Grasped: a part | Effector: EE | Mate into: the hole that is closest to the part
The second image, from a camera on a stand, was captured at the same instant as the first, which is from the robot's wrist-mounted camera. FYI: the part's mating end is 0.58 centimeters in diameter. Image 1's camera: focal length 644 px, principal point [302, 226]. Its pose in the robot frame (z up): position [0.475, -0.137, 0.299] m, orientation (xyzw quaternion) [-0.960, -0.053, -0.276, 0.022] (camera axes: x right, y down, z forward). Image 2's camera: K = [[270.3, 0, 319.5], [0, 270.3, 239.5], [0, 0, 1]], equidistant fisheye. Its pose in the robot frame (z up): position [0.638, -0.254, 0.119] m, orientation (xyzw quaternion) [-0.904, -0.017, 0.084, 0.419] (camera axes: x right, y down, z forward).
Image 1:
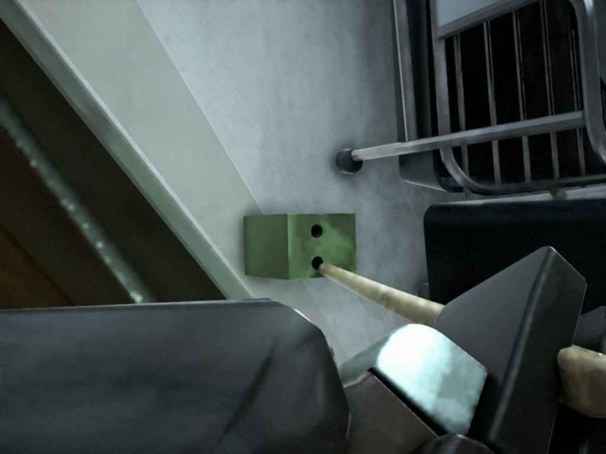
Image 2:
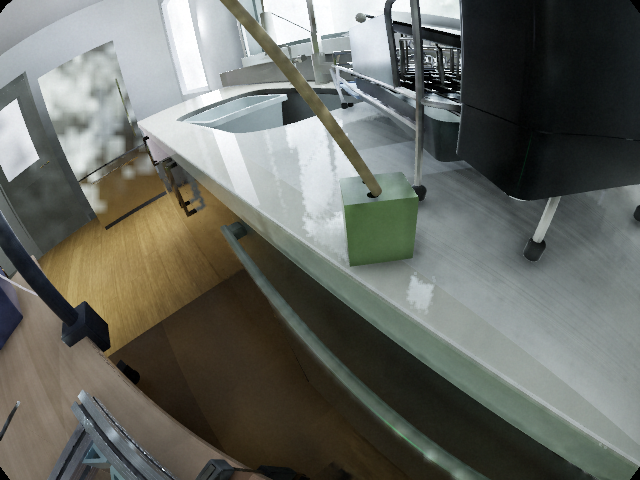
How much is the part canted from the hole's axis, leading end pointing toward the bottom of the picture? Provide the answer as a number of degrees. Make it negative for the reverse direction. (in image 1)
-2

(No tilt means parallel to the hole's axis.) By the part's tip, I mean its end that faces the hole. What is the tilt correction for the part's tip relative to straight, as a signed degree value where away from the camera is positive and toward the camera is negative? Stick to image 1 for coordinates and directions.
-27°

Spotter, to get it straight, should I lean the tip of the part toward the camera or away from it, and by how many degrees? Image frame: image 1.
Toward the camera, 27°

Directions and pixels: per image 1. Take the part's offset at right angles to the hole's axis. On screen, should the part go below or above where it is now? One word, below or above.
above

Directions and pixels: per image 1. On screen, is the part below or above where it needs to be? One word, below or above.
below

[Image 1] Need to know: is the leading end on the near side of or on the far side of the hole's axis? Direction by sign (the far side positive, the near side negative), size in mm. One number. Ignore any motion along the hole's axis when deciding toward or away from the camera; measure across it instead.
2.6

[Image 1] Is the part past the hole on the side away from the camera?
Yes
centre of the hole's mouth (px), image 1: [317, 263]
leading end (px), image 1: [324, 268]
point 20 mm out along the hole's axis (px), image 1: [342, 264]
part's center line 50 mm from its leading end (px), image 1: [339, 275]
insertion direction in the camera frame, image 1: [-0.53, 0.01, 0.85]
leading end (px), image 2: [378, 193]
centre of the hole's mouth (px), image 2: [372, 194]
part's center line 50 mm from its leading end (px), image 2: [323, 113]
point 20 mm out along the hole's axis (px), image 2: [371, 160]
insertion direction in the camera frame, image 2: [0.14, 0.76, 0.63]
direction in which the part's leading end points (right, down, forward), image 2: [0.57, 0.63, 0.53]
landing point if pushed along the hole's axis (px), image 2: [378, 196]
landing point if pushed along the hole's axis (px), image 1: [321, 268]
